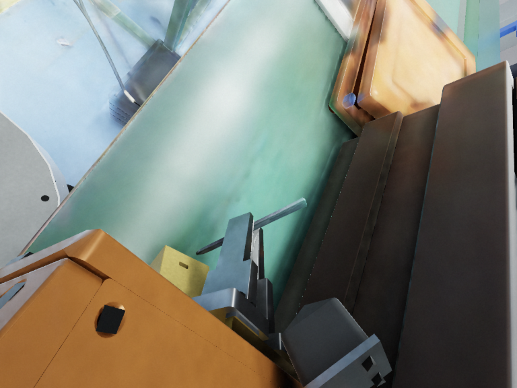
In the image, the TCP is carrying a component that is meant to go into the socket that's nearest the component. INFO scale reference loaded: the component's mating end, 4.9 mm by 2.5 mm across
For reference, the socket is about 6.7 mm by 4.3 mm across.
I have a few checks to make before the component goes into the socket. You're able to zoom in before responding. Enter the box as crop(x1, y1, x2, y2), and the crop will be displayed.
crop(150, 200, 250, 300)
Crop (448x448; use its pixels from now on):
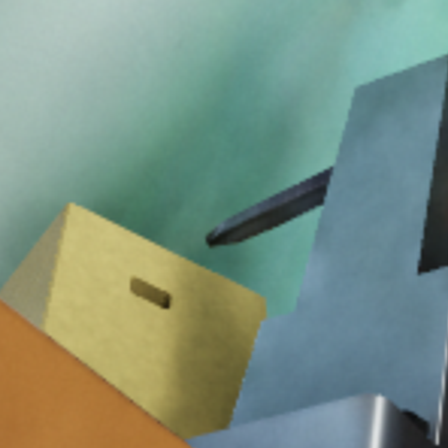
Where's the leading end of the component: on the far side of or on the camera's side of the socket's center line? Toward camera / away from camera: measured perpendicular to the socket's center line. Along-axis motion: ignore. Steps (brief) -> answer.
Leading end at (208, 241), socket at (150, 293)
Gap along the axis ≈ 8.1 mm
Pushed straight in, it lands at (176, 282)
Its miss has a component of 24.3 px away from the camera
Scale that way ≈ 3.58 px/mm
Offset = 24.3 / 3.58 = 6.8 mm
Answer: Far side
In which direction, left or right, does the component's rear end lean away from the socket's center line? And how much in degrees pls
Right, 25°
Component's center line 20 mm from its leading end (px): (323, 186)
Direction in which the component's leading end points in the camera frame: [-0.89, 0.44, 0.12]
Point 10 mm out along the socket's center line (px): (192, 240)
